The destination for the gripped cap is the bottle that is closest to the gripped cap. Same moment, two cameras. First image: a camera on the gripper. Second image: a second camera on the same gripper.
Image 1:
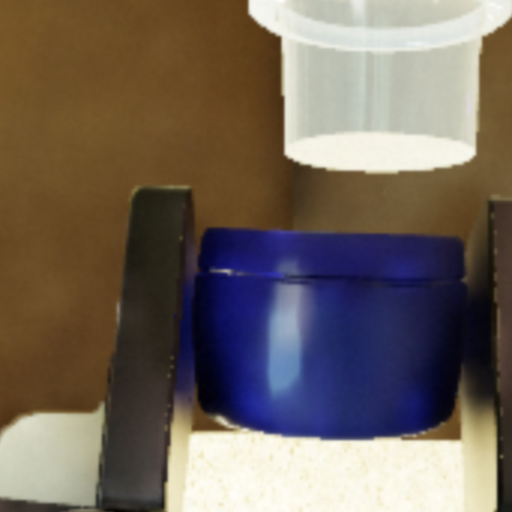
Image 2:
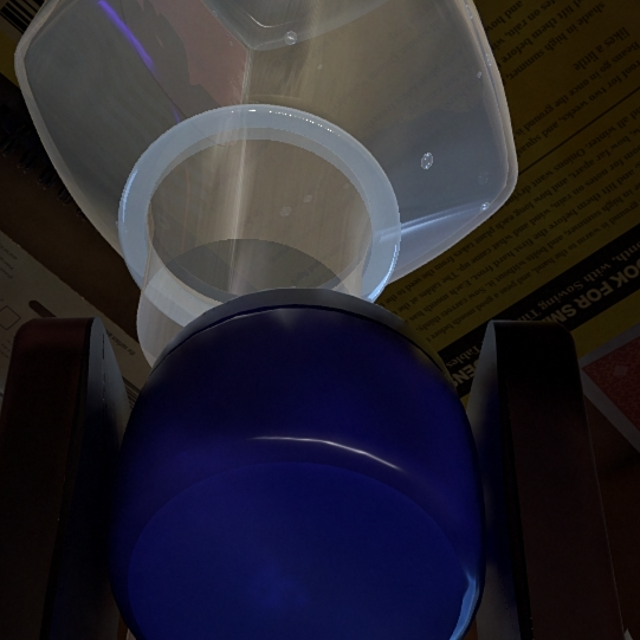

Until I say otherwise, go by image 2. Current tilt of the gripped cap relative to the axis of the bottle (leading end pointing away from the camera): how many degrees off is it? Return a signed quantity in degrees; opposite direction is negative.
7
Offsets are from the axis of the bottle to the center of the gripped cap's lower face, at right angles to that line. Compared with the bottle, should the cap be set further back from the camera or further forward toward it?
Further forward
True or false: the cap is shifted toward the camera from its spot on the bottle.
False
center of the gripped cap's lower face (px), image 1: (333, 233)
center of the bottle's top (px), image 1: (379, 154)
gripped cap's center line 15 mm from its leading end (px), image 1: (327, 361)
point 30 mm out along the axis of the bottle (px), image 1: (374, 405)
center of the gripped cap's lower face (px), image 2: (299, 421)
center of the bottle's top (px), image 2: (248, 333)
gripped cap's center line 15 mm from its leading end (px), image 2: (296, 530)
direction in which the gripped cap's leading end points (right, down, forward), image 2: [0.05, -0.45, 0.89]
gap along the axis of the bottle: 10.1 mm
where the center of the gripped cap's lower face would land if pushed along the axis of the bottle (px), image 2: (302, 354)
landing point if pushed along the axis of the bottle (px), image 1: (335, 148)
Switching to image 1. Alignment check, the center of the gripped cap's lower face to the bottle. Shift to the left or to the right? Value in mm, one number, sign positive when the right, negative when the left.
5.3
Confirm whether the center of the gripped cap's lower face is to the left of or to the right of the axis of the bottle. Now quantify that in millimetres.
5.3 mm left
